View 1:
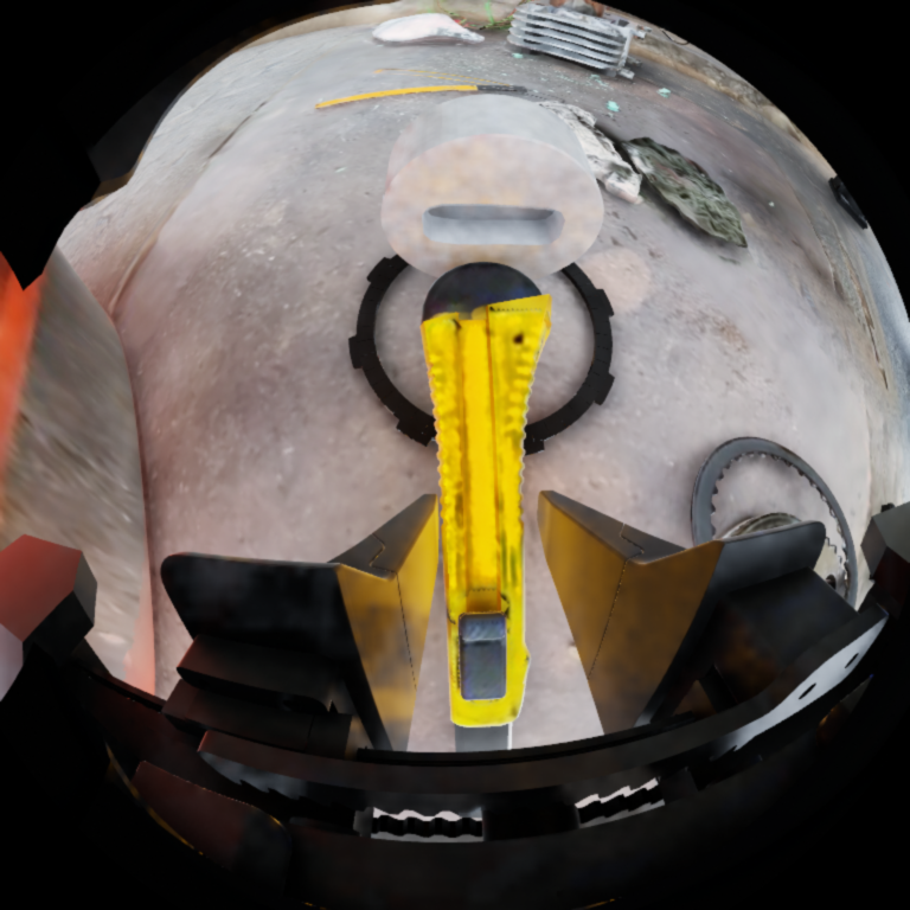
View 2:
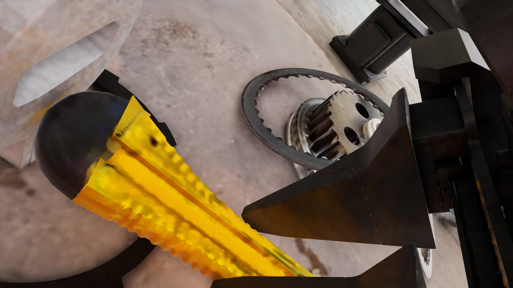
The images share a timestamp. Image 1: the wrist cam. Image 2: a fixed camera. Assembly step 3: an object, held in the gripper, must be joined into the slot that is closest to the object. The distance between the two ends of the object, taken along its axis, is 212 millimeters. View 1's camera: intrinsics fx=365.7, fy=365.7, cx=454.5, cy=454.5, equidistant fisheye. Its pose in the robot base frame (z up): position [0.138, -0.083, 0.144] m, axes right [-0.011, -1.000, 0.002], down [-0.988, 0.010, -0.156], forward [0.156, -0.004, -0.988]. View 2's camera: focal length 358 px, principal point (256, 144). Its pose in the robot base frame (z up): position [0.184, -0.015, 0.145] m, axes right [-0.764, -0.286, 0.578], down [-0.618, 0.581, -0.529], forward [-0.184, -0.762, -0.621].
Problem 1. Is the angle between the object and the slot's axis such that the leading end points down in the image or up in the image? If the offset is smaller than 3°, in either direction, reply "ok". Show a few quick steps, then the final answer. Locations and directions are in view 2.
Leading end at (53, 106)
50 mm back along its center line: (172, 196)
If it were straight, that would be at (174, 195)
The difference has a component of 2.5 px down in the image
At about 2.85 px/mm, that's 2.5 / 2.85 = 0.9 mm
Its tail end leans asin(0.9 / 50) = 1° that way, so its leading end points up in the image
Final answer: ok

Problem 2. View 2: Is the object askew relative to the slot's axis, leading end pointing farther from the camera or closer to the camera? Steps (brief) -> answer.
If it were straight, the object would be seen about 74° from end-on
It's seen about 77° from end-on
Its tail end leans 77 - 74 = 3° farther from the camera, so its leading end points closer to the camera
Final answer: Closer

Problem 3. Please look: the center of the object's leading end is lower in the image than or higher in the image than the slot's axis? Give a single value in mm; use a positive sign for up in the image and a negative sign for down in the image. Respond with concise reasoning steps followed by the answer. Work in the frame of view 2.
Leading end at (53, 106), slot at (72, 60)
Gap along the axis ≈ 0.5 mm
Pushed straight in, it lands at (52, 105)
Its miss has a component of 48.6 px down in the image
Scale that way ≈ 3.24 px/mm
Offset = 48.6 / 3.24 = 15.0 mm
Final answer: -15.0

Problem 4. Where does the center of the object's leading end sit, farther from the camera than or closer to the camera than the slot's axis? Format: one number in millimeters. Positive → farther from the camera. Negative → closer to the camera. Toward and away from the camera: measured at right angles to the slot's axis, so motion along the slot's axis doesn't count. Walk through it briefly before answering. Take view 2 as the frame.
View 2: leading end at (53, 106), slot at (72, 60)
View 1: leading end at (482, 266), slot at (493, 225)
Let g be the gap along the axis, d the offset away from view 2's camera, and s the offset downward in view 2
s ≈ 15.0 mm
In view 2 it looks 4.7 mm out along the axis: 0.95 g + 0.31 d - 0.02 s = 4.7
In view 1 it looks -5.3 mm across the axis (right is positive): 0.51 d - 0.86 s = -5.3
Solving: g = 0.4 mm, d = 14.9 mm
Final answer: 14.9

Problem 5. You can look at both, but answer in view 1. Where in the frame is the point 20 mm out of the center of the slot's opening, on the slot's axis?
(498, 274)

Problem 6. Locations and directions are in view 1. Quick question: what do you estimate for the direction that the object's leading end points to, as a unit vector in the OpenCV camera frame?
[-0.03, -0.99, 0.11]

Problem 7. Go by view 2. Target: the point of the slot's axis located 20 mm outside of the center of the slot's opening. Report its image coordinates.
(128, 103)

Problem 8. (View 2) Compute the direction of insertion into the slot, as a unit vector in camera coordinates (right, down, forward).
[-0.76, -0.62, -0.18]

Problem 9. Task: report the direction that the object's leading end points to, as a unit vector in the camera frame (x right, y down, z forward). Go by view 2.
[-0.74, -0.63, -0.23]

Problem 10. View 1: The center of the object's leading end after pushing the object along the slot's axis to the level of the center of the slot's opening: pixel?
(482, 265)

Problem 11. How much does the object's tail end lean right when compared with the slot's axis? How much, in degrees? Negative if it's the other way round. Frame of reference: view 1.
1

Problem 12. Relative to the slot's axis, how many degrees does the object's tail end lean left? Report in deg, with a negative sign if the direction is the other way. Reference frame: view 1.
-1
